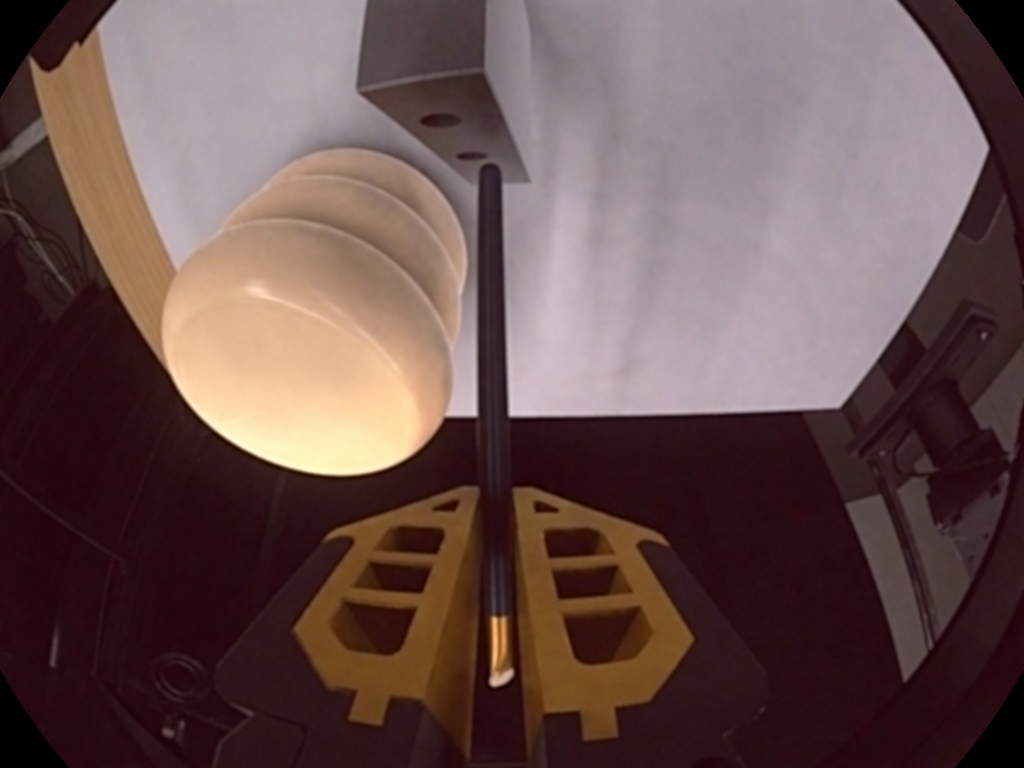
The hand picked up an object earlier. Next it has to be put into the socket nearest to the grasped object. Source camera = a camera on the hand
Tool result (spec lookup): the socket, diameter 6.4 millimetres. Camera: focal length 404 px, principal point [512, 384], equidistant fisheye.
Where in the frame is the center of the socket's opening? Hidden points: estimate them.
[471, 156]

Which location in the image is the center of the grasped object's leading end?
[490, 163]

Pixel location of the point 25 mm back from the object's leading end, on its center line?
[491, 293]

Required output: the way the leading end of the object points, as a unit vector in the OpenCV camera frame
[0.00, -0.95, -0.32]

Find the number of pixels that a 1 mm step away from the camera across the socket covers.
1.3

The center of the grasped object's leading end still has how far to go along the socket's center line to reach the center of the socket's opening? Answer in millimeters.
3.4 mm

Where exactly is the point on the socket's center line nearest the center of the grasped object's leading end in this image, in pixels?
[471, 171]

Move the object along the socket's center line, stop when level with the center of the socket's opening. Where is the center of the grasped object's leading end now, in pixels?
[490, 146]

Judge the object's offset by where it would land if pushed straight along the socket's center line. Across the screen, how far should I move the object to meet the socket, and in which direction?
3.5 mm to the left

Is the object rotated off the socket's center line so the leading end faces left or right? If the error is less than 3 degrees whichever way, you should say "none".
none

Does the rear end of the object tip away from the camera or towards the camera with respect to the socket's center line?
Away

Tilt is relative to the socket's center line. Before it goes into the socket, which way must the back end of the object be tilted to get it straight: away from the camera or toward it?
The back end must be tilted 2.5° toward the camera.

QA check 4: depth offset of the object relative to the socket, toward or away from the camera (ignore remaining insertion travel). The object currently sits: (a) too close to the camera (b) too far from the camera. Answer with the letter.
a

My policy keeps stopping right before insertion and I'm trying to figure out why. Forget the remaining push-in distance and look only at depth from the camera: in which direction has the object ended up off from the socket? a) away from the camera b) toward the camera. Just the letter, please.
b
